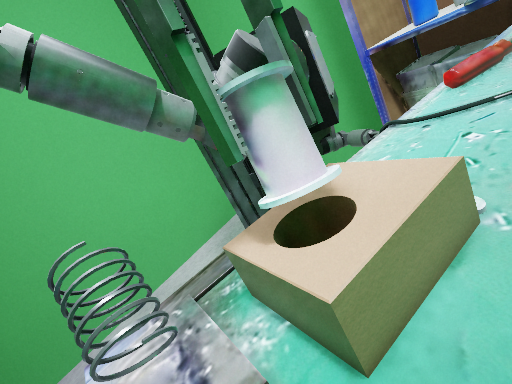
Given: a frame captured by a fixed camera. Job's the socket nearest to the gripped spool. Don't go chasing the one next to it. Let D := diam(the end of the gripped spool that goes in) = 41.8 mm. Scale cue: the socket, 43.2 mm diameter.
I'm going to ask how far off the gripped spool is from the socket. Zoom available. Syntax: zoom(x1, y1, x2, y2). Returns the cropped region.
zoom(140, 40, 420, 320)
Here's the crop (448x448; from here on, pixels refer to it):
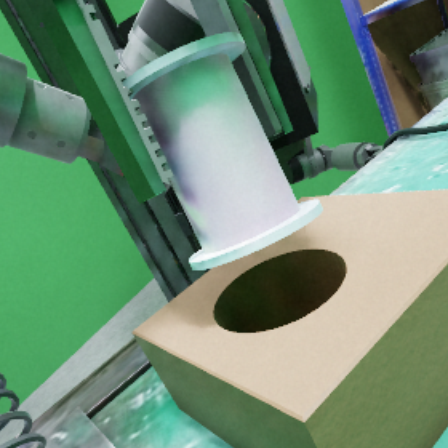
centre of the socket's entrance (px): (276, 287)
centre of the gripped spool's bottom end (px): (255, 238)
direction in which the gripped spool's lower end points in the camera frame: [0.44, 0.89, 0.09]
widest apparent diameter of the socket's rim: 143 px
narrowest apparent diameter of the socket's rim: 67 px
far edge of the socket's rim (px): (264, 261)
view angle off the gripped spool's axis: 82°
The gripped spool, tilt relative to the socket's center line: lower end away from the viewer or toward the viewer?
toward
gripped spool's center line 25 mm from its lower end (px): (219, 161)
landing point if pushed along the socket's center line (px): (278, 286)
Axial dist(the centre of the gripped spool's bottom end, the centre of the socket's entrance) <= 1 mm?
no
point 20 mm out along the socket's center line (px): (250, 232)
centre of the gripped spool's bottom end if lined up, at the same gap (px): (253, 239)
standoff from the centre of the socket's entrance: 0.0176 m
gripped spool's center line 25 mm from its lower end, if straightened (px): (219, 163)
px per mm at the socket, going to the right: 3.3
